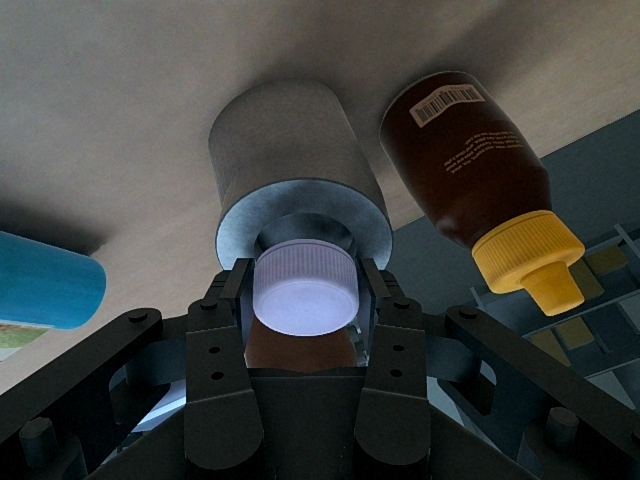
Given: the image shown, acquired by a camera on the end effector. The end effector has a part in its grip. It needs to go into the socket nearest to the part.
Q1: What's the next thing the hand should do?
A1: Swing the part's back end 4 degrees nearer to the camera, pivoting on its leading end. Move the part 4.6 mm nearer to the camera. Then push it straight in.

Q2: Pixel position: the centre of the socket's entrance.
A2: x=305, y=252

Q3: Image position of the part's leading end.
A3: x=305, y=271

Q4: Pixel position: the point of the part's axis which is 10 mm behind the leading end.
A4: x=305, y=291

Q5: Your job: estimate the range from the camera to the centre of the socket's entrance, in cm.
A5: 16.2 cm

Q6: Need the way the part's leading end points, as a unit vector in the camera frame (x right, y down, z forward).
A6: [-0.03, -0.73, 0.69]

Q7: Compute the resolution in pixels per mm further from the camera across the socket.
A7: 1.7

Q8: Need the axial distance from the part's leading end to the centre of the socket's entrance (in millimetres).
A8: 6.3

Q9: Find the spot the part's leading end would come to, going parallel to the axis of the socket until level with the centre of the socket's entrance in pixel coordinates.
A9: x=305, y=260
